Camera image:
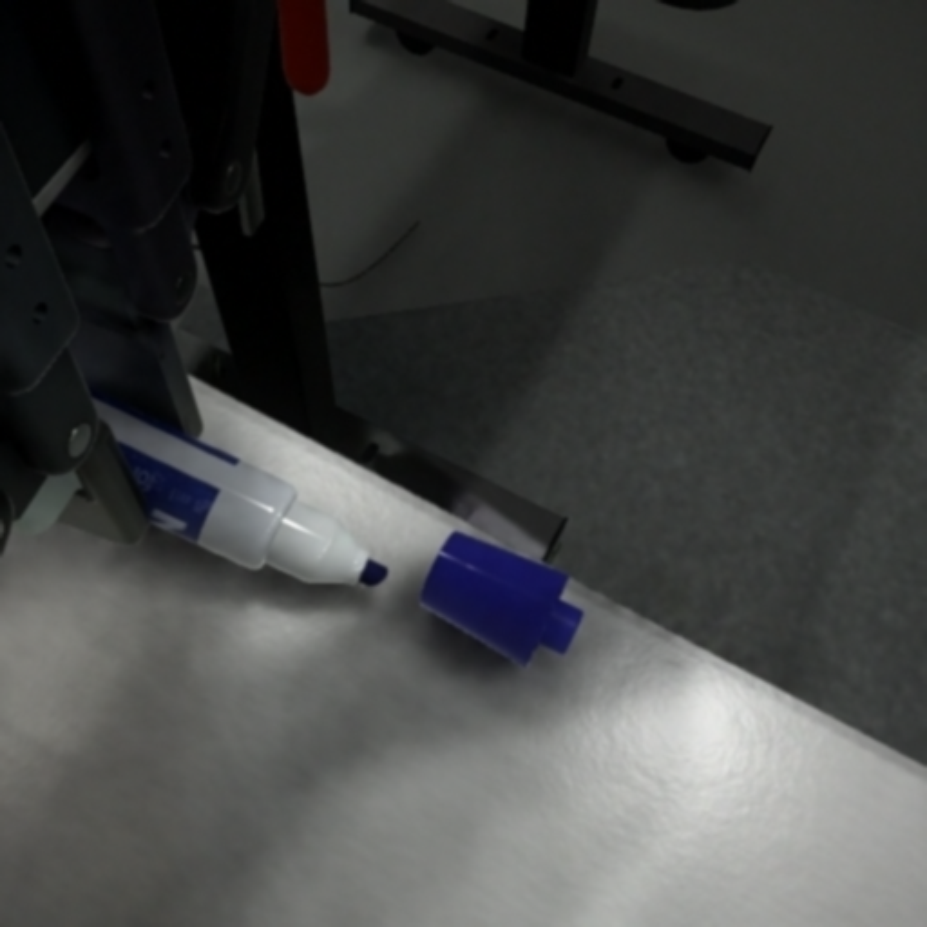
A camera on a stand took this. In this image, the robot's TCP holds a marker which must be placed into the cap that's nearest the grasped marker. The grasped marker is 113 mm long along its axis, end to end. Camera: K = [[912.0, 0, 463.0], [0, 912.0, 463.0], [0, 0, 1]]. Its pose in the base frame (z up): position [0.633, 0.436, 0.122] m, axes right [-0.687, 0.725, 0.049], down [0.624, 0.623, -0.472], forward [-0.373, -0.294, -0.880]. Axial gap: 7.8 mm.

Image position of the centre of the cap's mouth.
(438, 567)
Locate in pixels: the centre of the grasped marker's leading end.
(386, 577)
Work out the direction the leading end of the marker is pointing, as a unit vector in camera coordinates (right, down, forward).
[0.89, 0.44, 0.10]
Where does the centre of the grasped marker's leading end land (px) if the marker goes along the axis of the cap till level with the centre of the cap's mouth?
(422, 595)
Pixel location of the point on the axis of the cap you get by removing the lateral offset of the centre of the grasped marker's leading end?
(401, 549)
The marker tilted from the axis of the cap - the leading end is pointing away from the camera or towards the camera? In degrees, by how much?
16 degrees away
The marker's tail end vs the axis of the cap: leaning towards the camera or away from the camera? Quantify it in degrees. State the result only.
16 degrees towards
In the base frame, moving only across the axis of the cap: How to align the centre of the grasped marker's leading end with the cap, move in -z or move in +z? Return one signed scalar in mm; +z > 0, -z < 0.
1
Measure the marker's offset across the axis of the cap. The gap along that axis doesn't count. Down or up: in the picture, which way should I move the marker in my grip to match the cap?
up
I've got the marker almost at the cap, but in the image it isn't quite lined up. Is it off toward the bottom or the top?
bottom
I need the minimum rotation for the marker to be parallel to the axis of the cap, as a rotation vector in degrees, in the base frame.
[14, 4, -6]
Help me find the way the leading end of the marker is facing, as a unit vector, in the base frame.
[-0.38, 0.89, -0.26]
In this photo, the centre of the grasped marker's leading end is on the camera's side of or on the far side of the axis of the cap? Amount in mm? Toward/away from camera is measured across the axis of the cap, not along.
Unclear from this view: somewhere between 8 mm to the camera's side and 2 mm to the far side. A closer look or another angle would help.
